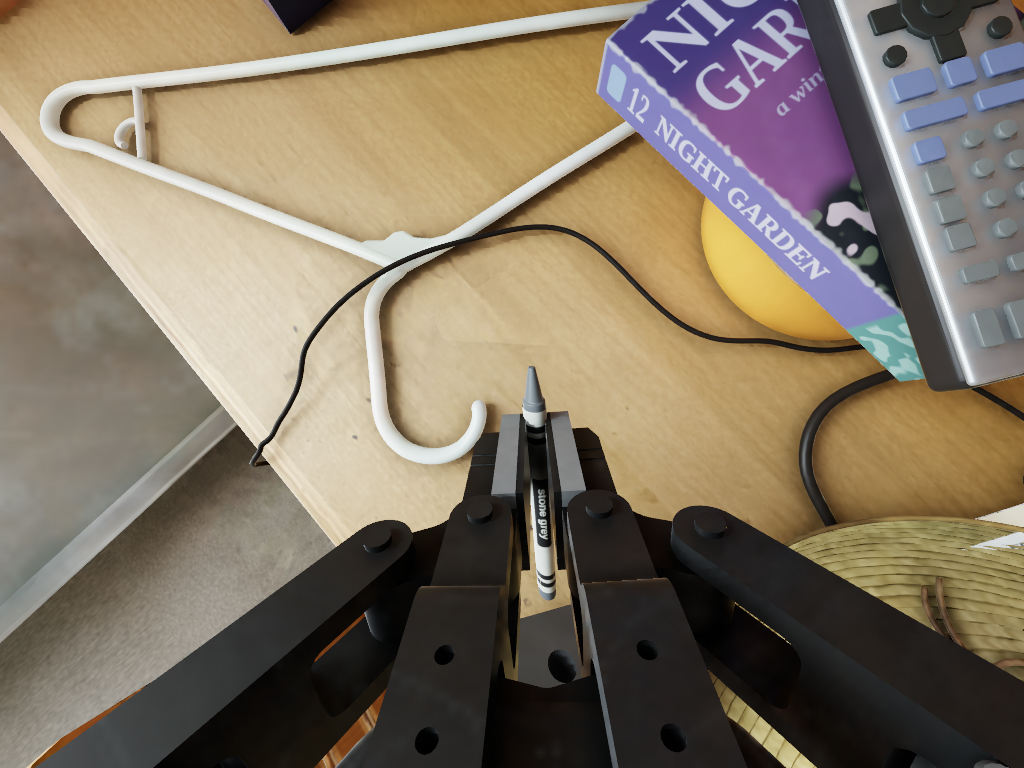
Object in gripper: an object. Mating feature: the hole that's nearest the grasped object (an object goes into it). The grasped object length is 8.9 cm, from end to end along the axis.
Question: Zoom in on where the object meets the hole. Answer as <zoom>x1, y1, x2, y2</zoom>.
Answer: <zoom>420, 450, 670, 700</zoom>
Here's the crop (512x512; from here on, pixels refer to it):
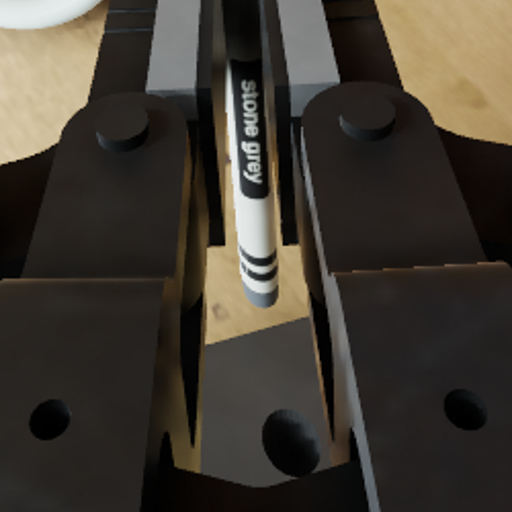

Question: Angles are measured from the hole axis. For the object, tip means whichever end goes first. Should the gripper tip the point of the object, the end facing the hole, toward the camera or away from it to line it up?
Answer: Toward the camera

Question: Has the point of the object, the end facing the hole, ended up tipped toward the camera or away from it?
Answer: Away from it

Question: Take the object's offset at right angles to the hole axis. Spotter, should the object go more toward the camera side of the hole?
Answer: Yes

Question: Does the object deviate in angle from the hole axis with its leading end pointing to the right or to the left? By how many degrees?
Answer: 0°

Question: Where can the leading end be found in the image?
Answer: [260, 291]

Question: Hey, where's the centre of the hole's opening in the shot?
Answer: [291, 441]

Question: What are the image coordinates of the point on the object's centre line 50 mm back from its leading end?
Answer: [244, 66]

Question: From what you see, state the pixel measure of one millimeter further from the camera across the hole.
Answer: 5.7

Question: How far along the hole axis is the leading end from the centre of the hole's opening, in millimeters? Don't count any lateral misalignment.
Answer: 24.7 mm

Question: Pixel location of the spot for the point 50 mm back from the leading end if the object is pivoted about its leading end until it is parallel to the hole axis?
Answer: [242, 44]

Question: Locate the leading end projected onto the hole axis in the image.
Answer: [284, 337]

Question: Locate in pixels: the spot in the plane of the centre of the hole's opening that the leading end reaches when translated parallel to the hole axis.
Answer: [268, 392]
